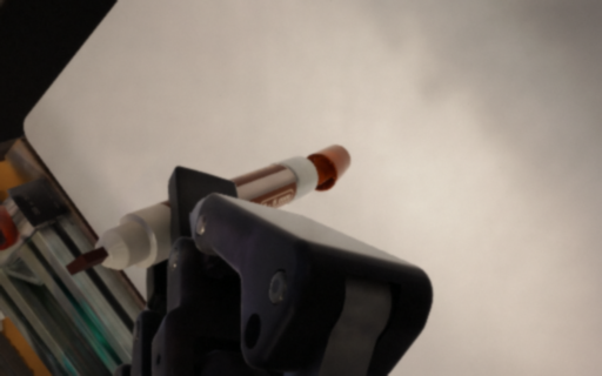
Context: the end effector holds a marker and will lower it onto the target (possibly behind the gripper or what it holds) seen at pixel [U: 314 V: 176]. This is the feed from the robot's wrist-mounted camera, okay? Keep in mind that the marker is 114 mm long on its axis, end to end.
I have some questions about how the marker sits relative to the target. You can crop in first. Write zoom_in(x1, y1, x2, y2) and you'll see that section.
zoom_in(240, 110, 360, 230)
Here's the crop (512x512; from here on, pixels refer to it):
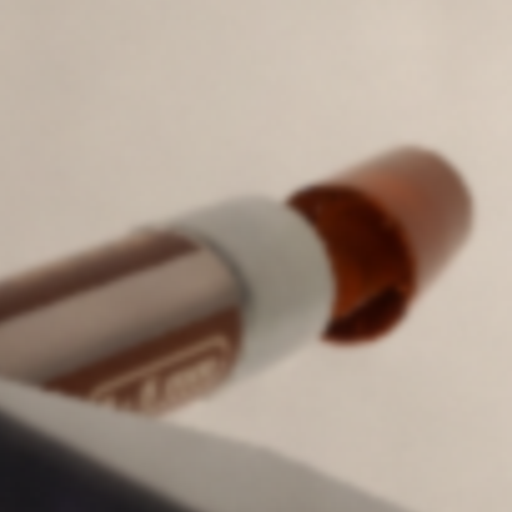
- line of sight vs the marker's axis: 34°

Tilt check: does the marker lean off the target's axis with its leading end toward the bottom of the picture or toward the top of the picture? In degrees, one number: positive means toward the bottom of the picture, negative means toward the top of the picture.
+4

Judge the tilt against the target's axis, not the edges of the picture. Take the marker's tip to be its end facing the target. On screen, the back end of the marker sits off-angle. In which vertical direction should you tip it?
Down

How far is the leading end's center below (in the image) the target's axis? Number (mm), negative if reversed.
-3.0

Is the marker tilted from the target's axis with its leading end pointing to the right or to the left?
right

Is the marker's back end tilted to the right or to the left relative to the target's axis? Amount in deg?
left, 7°

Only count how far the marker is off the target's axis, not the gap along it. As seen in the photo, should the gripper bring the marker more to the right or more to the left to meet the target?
It should bring it more to the right.
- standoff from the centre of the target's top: 10.2 mm
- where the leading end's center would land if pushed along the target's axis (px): (298, 251)
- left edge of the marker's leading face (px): (184, 266)
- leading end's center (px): (258, 280)
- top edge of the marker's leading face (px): (262, 193)
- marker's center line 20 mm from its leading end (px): (147, 324)
